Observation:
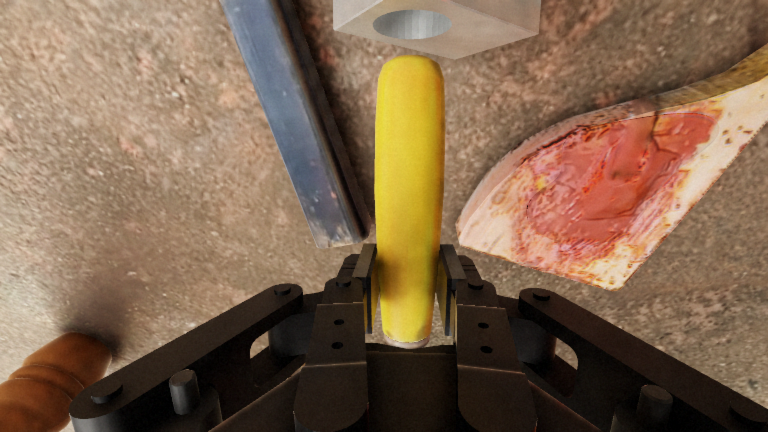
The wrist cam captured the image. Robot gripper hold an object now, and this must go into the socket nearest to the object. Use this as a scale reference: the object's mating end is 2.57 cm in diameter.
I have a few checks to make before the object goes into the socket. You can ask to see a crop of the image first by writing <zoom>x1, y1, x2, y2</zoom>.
<zoom>310, 0, 620, 310</zoom>
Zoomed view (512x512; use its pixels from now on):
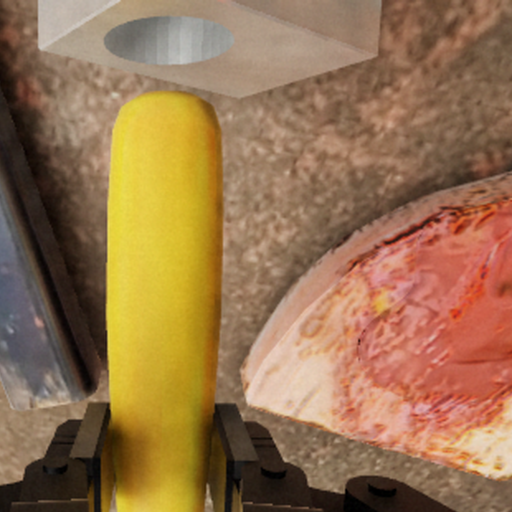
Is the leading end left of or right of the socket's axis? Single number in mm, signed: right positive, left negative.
0
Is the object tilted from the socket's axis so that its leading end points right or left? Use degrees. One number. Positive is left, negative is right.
0
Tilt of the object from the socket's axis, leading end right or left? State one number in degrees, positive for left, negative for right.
0
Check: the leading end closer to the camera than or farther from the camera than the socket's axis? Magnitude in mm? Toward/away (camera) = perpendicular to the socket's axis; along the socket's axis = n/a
2 mm farther
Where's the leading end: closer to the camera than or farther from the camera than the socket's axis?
farther
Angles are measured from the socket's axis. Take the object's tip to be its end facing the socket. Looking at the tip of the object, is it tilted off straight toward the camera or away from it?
Toward
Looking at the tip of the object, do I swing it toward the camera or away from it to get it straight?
Away
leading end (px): [167, 95]
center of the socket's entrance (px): [168, 42]
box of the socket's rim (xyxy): [103, 15, 233, 64]
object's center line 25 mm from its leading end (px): [165, 209]
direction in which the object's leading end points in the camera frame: [0.00, -0.98, -0.21]
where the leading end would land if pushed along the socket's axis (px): [168, 46]
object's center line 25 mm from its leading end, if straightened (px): [164, 209]
